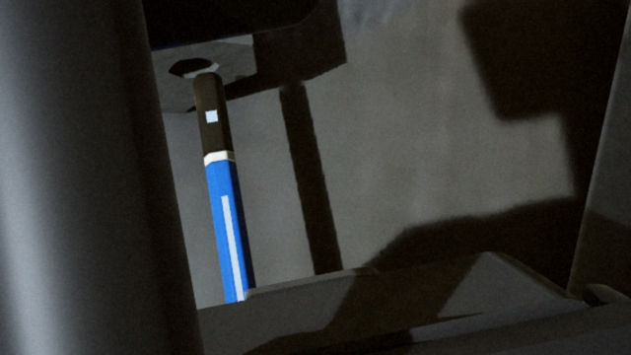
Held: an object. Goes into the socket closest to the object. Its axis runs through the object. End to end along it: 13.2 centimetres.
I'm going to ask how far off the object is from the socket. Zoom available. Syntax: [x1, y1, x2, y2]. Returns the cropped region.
[140, 0, 310, 170]
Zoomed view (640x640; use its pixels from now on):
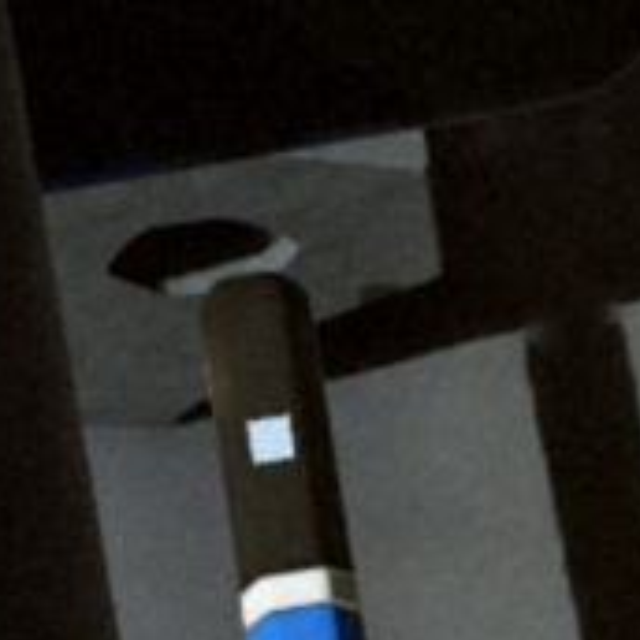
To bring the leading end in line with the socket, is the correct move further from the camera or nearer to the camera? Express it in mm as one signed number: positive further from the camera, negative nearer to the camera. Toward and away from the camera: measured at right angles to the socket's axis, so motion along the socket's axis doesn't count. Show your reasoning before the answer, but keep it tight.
Leading end at (250, 281), socket at (202, 258)
Gap along the axis ≈ 2.9 mm
Pushed straight in, it lands at (245, 244)
Its miss has a component of 9.6 px nearer to the camera
Scale that way ≈ 5.55 px/mm
Offset = 9.6 / 5.55 = 1.7 mm
Answer: +1.7
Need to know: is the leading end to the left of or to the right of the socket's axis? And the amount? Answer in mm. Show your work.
Leading end at (250, 281), socket at (202, 258)
Gap along the axis ≈ 2.9 mm
Pushed straight in, it lands at (245, 244)
Its miss has a component of 44.0 px to the right
Scale that way ≈ 14.06 px/mm
Offset = 44.0 / 14.06 = 3.1 mm
Answer: 3.1 mm right
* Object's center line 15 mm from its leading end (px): (281, 478)
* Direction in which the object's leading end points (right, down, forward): [-0.18, -0.95, 0.24]
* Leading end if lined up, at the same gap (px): (207, 296)
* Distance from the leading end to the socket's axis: 3.6 mm
